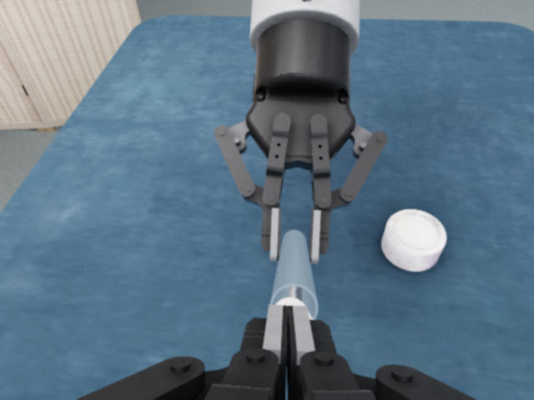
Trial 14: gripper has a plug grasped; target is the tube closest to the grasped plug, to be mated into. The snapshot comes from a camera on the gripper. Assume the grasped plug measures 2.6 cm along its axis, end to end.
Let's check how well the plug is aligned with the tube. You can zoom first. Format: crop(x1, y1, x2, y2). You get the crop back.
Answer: crop(230, 260, 330, 360)
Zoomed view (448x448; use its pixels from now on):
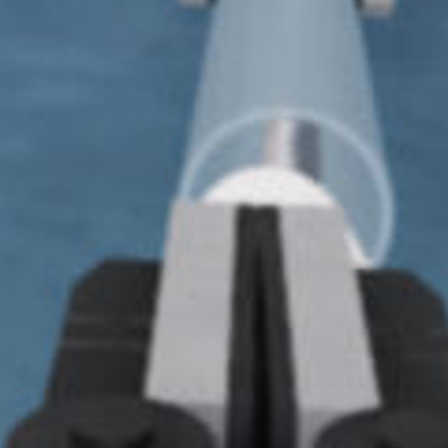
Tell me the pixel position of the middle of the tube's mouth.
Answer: x=285, y=214
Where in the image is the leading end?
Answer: x=267, y=244
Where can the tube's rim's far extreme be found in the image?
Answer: x=285, y=309
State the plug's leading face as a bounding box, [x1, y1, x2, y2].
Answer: [187, 164, 348, 324]
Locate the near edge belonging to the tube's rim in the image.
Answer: x=285, y=119
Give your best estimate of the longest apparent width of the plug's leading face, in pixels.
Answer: 162 px
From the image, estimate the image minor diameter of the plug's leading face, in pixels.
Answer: 158 px
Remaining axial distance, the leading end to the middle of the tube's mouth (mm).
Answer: 4 mm
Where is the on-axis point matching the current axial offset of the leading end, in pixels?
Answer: x=285, y=227
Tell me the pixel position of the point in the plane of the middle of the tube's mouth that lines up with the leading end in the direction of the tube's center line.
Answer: x=268, y=231
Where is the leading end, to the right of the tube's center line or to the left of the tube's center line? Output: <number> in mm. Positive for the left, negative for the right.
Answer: 2
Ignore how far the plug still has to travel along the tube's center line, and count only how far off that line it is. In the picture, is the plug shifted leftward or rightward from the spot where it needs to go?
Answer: It's shifted leftward.
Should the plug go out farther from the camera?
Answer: No
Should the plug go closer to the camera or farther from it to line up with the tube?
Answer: Closer
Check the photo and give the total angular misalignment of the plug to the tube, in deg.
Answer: 1 degree
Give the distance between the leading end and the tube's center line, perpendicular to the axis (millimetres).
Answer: 2 mm
